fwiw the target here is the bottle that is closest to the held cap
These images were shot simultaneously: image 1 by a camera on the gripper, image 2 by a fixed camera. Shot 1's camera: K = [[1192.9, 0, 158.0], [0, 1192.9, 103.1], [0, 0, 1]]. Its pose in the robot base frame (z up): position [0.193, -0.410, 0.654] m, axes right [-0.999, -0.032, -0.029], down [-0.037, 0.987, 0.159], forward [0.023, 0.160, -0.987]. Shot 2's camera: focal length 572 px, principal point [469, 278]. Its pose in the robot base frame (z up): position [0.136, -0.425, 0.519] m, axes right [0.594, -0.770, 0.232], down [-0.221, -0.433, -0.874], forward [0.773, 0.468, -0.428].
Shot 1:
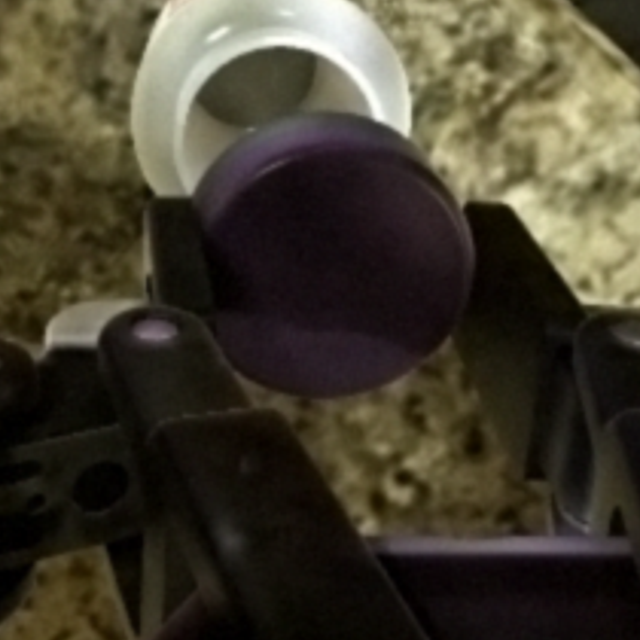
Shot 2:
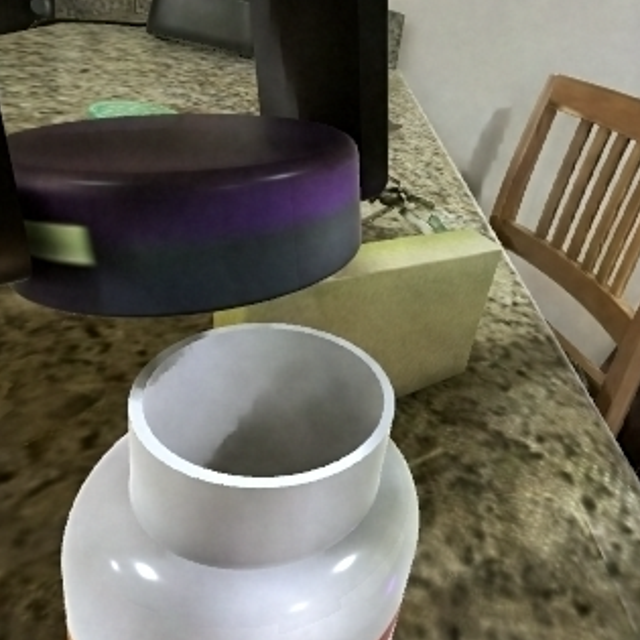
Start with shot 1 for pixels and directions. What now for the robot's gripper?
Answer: Tilt the held cap's rear end 5° left and 10° toward the top of the picture, pivoting on its leading end. Move the held cap 4.3 mm left and 10.5 mm toward the top of the picture. Then push it straight on.
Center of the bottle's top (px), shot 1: [279, 141]
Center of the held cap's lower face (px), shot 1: [316, 236]
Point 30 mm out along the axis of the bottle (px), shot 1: [295, 184]
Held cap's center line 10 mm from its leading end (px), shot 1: [328, 267]
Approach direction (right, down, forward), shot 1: [0.03, -0.16, 0.99]
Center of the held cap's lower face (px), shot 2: [202, 247]
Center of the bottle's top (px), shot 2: [272, 390]
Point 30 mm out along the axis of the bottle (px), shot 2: [294, 184]
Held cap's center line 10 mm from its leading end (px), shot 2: [190, 168]
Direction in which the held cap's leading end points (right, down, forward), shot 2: [-0.04, 0.91, 0.40]
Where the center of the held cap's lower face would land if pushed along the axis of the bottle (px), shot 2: [198, 363]
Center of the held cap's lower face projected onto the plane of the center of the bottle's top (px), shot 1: [304, 206]
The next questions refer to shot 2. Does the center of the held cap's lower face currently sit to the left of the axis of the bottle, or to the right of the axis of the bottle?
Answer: Left
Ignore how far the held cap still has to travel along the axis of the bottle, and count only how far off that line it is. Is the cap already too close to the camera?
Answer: No
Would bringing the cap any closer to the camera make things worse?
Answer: No
